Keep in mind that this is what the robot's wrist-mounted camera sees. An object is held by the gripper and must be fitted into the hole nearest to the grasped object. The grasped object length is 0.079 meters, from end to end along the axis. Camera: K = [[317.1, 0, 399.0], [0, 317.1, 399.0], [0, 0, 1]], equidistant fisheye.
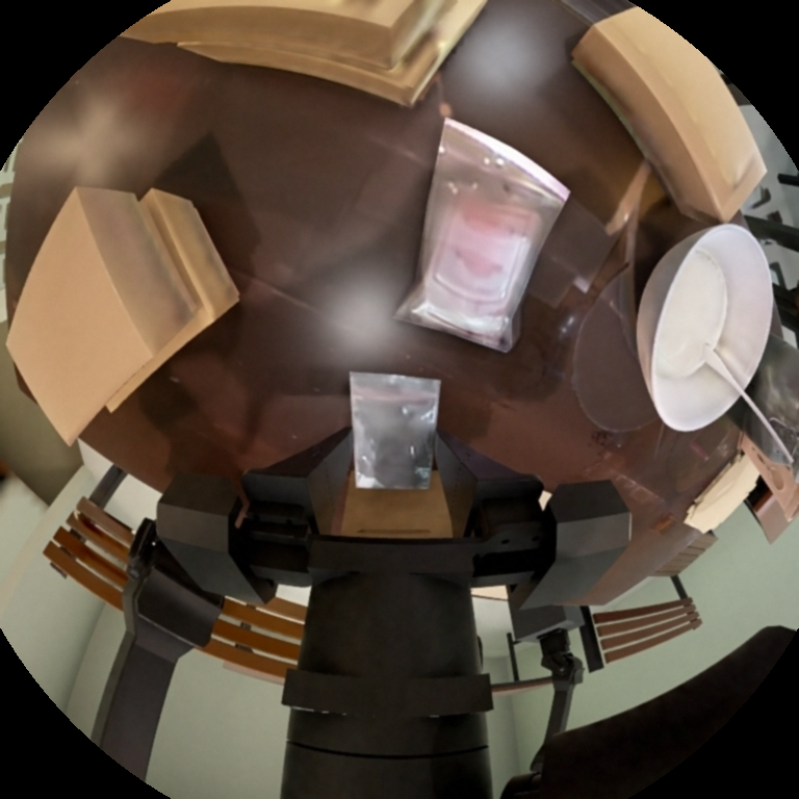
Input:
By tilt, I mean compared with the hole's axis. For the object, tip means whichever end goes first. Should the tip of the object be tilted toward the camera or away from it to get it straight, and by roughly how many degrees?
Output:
Away from the camera, 7.9°
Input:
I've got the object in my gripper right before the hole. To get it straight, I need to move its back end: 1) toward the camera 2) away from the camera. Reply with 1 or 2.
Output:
1
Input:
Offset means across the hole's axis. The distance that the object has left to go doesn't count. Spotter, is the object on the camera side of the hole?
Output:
No
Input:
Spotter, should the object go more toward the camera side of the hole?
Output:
Yes
